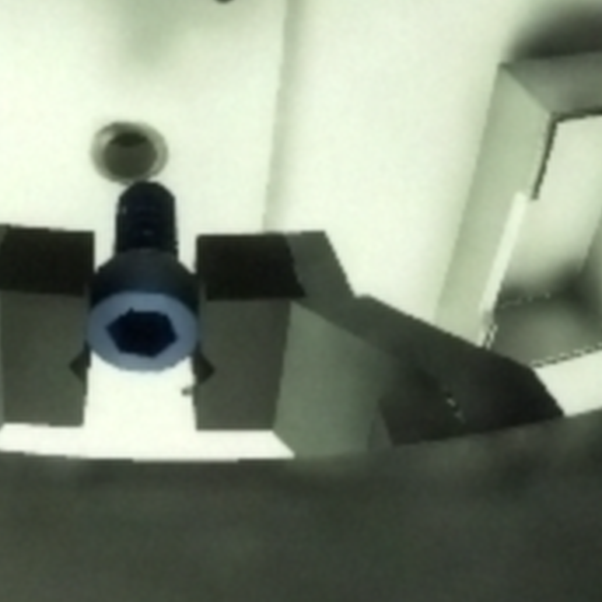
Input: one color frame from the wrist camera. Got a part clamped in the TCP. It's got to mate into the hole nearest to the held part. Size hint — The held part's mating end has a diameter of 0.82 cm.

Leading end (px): (146, 204)
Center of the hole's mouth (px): (129, 155)
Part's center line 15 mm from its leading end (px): (143, 265)
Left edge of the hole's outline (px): (101, 157)
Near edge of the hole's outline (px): (127, 132)
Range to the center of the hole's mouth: 13.1 cm
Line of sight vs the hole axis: 33.4°
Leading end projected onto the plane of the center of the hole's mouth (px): (140, 133)

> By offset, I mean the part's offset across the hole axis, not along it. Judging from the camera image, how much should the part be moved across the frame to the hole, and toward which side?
2 mm toward the left

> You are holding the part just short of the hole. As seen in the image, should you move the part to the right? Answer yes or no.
No

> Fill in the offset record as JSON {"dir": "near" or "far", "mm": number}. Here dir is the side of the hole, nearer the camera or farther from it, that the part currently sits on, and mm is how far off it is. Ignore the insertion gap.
{"dir": "near", "mm": 4}

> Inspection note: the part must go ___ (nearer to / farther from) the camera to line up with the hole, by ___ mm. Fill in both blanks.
Farther from, 4 mm

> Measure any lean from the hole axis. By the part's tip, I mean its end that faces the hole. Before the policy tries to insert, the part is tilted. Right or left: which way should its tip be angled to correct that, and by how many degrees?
Left, 3.9 degrees

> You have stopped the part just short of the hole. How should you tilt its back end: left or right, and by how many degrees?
Right, 3.9°
